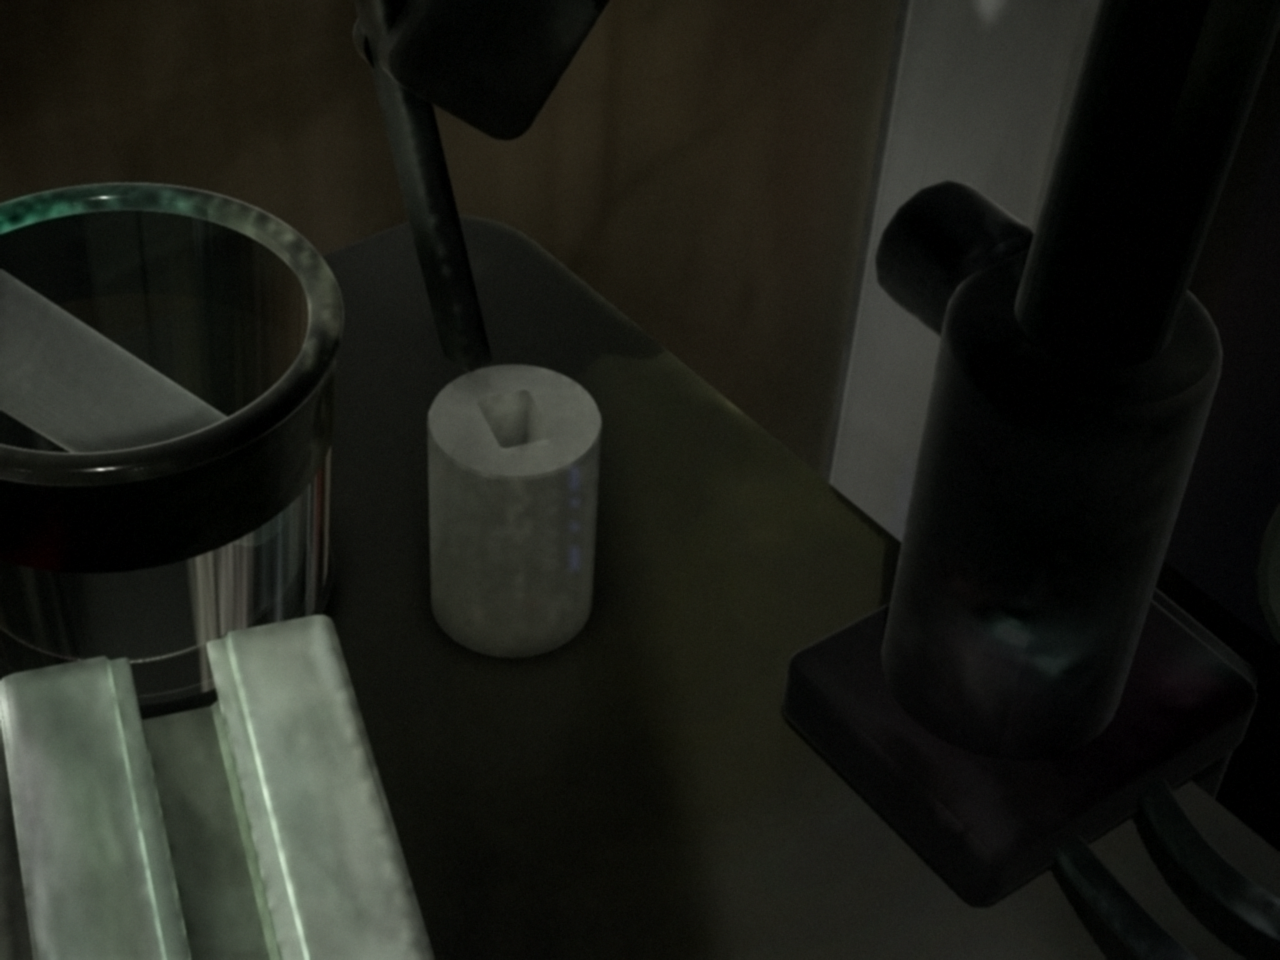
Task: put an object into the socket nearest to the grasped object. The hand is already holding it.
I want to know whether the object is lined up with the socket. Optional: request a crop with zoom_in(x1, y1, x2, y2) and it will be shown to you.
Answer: zoom_in(400, 130, 740, 470)
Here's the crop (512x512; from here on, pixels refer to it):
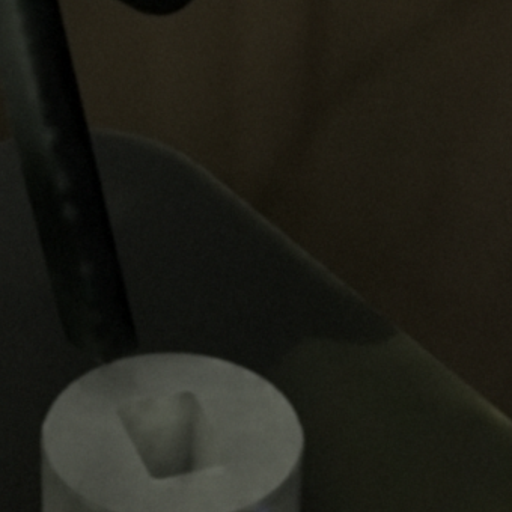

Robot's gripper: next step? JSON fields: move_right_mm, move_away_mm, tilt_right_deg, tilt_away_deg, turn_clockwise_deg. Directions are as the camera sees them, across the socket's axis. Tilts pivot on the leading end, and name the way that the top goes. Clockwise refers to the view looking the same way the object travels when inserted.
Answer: {"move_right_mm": 6.6, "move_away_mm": -4.1, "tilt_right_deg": 12, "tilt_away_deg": -10, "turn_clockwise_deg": 14}

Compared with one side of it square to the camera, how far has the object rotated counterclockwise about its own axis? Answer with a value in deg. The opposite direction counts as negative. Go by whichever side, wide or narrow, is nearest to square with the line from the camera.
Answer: 25

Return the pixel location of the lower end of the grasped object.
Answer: (103, 346)

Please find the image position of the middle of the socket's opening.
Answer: (172, 434)

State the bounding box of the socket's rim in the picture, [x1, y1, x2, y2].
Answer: [113, 389, 233, 481]

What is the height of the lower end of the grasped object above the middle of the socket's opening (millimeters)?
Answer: 7.2 mm

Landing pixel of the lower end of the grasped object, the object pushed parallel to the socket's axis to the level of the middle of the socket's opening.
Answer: (103, 405)

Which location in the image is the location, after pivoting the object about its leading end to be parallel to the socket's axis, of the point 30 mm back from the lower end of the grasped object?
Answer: (101, 79)
